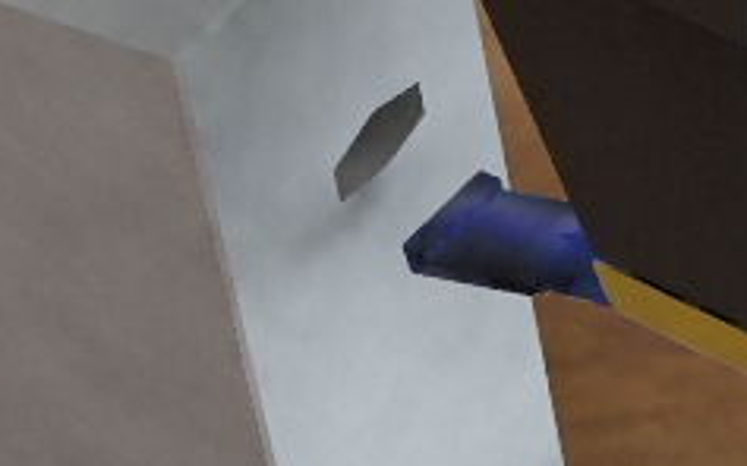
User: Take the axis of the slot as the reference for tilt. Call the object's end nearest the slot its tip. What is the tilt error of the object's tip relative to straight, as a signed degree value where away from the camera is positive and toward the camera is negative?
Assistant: +7°
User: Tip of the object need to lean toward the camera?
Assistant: Yes
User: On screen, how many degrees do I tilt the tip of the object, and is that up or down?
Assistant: 5°, up
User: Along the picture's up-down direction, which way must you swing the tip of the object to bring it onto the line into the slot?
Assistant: Upward
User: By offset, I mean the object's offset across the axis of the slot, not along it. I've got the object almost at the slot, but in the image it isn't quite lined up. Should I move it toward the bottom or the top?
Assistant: top
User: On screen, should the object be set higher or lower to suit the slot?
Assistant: higher
